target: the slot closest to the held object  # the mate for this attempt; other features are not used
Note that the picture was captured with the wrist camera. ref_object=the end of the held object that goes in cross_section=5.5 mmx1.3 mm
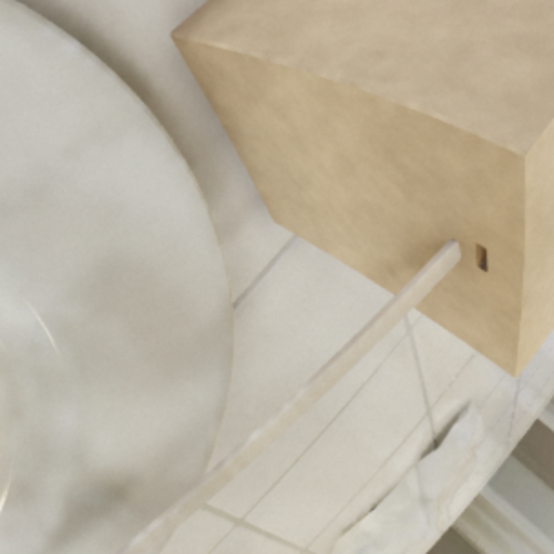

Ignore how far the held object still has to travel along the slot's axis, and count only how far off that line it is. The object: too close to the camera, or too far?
Too far
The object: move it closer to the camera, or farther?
Closer
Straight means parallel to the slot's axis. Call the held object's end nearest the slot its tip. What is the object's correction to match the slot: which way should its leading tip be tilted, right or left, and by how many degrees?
Left, 4 degrees
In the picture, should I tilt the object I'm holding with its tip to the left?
Yes
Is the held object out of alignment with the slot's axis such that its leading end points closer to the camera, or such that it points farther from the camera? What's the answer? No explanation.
Closer
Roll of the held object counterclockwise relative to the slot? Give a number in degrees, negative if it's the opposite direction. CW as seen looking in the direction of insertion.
1
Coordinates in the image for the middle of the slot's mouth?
(481, 257)
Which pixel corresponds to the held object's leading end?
(456, 247)
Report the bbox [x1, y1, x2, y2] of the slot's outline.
[475, 241, 487, 273]
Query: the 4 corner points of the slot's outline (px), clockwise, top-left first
(475, 241), (486, 248), (487, 273), (476, 266)
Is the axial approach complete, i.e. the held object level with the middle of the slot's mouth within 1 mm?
Yes
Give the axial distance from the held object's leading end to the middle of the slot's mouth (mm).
0.8
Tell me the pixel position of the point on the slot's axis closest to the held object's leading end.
(479, 261)
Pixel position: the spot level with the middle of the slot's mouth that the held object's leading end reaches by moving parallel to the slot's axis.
(459, 244)
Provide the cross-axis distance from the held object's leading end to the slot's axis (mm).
4.4
